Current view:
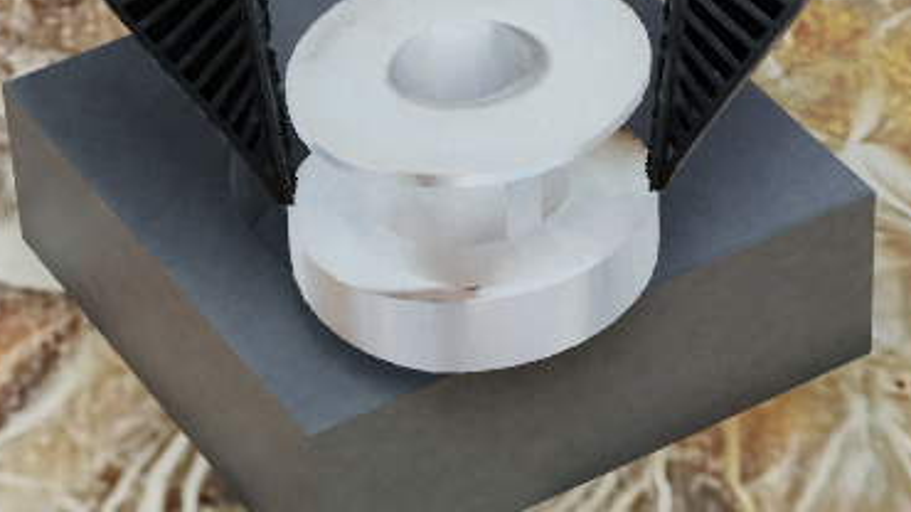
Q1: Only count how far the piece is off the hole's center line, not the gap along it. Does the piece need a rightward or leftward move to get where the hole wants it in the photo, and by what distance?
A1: Leftward, 9 mm
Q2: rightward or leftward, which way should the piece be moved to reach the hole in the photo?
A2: leftward
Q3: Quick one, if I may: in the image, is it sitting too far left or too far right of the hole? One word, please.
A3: right
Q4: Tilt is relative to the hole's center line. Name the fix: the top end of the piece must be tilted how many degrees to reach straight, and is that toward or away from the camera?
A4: 4 degrees toward the camera
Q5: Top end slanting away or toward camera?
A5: away
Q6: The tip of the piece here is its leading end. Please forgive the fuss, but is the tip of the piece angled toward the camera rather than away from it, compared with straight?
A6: Yes
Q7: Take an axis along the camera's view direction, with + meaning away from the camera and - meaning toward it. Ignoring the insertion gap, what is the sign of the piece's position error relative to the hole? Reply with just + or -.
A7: -
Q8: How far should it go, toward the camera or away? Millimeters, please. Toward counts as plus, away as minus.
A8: -24 mm
